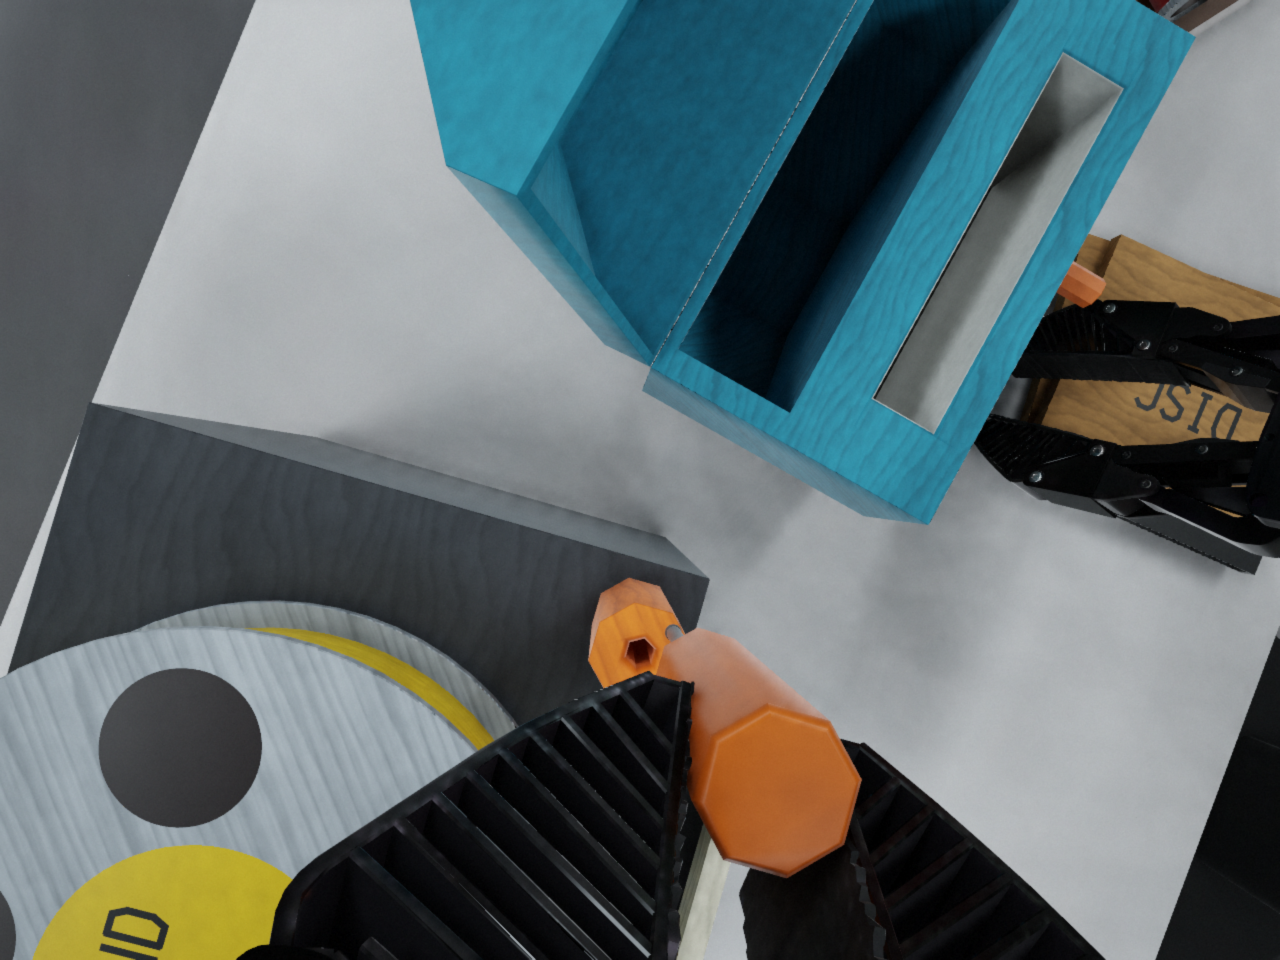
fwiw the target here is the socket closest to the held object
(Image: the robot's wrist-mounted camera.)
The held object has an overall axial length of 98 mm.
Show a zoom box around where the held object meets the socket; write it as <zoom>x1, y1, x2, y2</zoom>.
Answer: <zoom>570, 550, 740, 720</zoom>
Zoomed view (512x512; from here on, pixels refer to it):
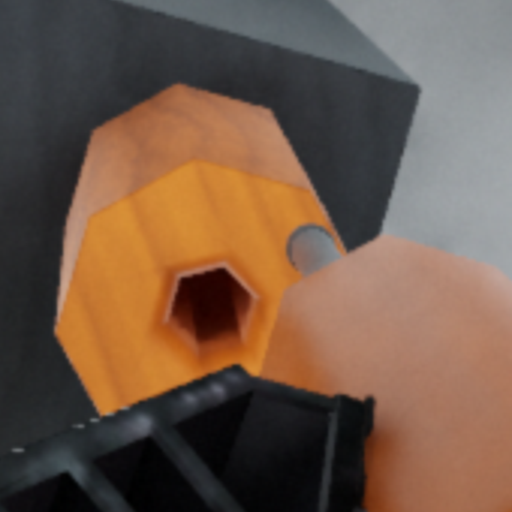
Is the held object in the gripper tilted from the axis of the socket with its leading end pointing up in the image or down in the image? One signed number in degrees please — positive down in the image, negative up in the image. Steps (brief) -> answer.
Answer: Leading end at (308, 245)
50 mm back along its center line: (403, 389)
If it were straight, that would be at (396, 445)
The difference has a component of 55.9 px up in the image
At about 20.13 px/mm, that's 55.9 / 20.13 = 2.8 mm
Its tail end leans asin(2.8 / 50) = 3° that way, so its leading end points down in the image
=> +3
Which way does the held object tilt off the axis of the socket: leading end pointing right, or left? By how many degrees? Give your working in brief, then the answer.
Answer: Leading end at (308, 245)
50 mm back along its center line: (403, 389)
If it were straight, that would be at (396, 445)
The difference has a component of 6.9 px right
At about 20.03 px/mm, that's 6.9 / 20.03 = 0.3 mm
Its tail end leans asin(0.3 / 50) = 0° that way
=> 0 degrees
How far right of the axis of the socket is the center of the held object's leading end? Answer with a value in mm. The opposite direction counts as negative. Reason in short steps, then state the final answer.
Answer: Leading end at (308, 245), socket at (212, 314)
Gap along the axis ≈ 8.4 mm
Pushed straight in, it lands at (298, 223)
Its miss has a component of 86.4 px right
Scale that way ≈ 13.25 px/mm
Offset = 86.4 / 13.25 = 6.5 mm
=> +6.5
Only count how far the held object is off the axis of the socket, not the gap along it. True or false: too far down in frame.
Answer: False
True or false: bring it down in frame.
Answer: True
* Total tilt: 3 degrees
